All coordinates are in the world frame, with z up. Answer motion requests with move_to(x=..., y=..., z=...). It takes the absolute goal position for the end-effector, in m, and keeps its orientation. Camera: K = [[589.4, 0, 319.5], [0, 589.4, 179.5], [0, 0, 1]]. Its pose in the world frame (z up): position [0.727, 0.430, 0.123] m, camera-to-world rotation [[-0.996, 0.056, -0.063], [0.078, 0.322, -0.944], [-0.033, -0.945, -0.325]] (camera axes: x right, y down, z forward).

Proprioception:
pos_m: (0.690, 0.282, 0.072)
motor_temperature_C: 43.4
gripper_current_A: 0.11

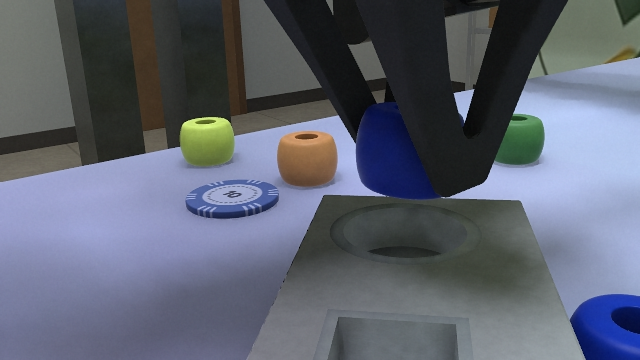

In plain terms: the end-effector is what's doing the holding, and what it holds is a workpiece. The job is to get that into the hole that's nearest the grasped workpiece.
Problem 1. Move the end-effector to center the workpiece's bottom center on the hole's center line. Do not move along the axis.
move_to(x=0.690, y=0.282, z=0.072)
